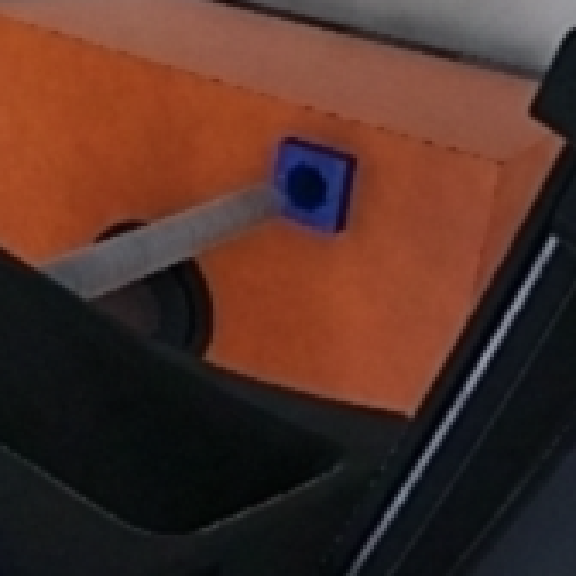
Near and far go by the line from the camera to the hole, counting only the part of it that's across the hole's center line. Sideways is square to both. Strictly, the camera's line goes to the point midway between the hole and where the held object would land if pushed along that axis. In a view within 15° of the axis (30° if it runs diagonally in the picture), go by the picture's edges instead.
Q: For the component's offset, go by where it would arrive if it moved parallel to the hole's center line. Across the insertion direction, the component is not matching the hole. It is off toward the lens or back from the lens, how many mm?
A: Back from the lens, 1.9 mm.

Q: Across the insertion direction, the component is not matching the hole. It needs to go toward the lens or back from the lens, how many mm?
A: Toward the lens, 1.9 mm.
